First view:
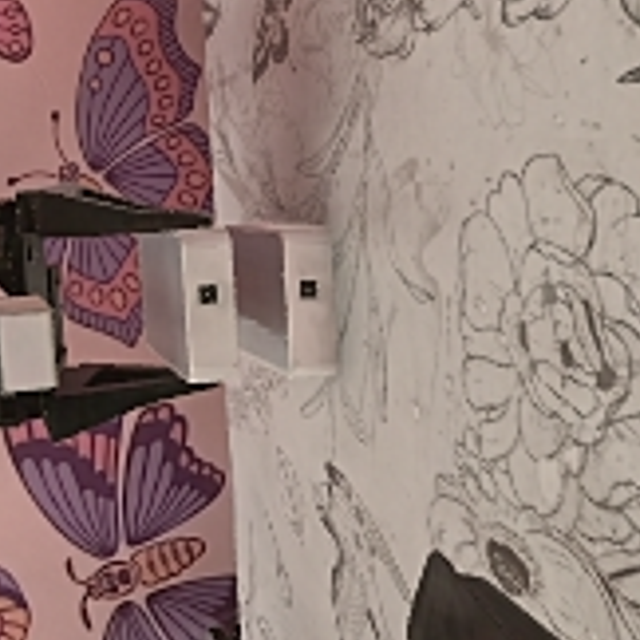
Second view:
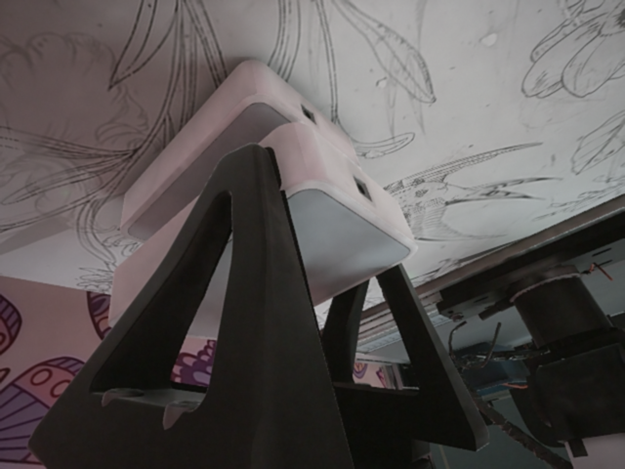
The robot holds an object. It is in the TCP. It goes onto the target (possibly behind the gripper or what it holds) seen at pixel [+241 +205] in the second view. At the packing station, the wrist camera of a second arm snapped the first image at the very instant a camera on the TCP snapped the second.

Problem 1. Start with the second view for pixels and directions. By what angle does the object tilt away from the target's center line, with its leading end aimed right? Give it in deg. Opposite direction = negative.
-1
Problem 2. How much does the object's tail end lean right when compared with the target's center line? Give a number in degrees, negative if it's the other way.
+1
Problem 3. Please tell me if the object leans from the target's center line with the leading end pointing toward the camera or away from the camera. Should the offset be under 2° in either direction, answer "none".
none
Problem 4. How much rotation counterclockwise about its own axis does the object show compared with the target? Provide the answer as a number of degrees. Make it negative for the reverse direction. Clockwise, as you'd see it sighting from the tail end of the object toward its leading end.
-2
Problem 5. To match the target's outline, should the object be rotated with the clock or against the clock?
against
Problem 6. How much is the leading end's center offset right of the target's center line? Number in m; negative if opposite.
+0.005
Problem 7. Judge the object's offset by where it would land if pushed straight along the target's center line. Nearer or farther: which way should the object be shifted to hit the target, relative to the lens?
Farther
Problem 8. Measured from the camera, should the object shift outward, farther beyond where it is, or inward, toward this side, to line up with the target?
Outward
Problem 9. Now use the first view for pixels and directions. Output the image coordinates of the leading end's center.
[207, 291]
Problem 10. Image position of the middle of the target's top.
[253, 294]
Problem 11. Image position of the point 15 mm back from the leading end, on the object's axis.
[176, 293]
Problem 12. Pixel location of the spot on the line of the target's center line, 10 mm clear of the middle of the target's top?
[233, 295]
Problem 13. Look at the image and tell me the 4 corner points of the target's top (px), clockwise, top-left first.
[222, 224], [282, 226], [292, 381], [229, 348]
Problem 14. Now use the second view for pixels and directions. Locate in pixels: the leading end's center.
[257, 238]
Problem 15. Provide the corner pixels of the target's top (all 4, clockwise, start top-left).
[257, 83], [370, 174], [232, 269], [112, 235]
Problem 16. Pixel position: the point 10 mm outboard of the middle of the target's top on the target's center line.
[242, 222]
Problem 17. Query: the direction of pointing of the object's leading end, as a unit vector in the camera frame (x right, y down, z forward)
[-0.21, -0.82, 0.53]
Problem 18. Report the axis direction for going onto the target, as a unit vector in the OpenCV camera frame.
[-0.19, -0.82, 0.53]
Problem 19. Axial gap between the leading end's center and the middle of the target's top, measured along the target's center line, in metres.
0.026 m
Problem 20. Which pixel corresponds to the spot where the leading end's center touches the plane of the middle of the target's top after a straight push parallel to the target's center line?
[250, 189]
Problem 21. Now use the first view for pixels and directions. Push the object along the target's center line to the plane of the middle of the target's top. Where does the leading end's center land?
[259, 289]
